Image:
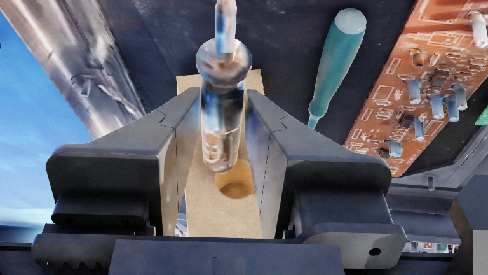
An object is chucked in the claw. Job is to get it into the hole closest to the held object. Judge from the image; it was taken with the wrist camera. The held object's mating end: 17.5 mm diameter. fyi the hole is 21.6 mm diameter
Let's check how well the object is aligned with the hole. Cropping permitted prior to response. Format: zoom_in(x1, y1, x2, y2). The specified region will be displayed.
zoom_in(130, 110, 270, 250)
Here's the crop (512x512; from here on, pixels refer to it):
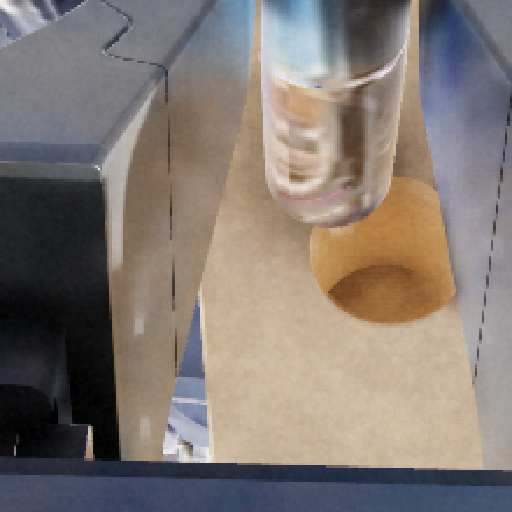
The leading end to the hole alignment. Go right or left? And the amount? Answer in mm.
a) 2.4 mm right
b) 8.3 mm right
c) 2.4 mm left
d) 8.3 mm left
b
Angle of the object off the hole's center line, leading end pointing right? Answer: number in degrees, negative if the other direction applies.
-2
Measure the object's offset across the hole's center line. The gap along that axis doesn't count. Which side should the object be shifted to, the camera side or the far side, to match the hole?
The camera side, 10.2 mm.
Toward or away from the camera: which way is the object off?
Away from the camera
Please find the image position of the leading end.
(328, 174)
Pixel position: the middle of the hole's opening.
(389, 248)
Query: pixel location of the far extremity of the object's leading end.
(329, 119)
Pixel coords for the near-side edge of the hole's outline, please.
(389, 324)
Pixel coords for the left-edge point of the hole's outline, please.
(308, 248)
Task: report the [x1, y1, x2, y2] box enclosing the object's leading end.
[266, 119, 391, 232]
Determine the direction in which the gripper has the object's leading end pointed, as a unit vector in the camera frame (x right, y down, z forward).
[-0.06, 0.47, 0.88]
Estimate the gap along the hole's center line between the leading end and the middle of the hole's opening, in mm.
1.6 mm
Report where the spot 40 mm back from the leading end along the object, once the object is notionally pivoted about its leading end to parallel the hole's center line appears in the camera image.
(324, 28)
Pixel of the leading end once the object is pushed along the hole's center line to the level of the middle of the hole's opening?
(329, 179)
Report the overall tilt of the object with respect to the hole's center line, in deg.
2 deg
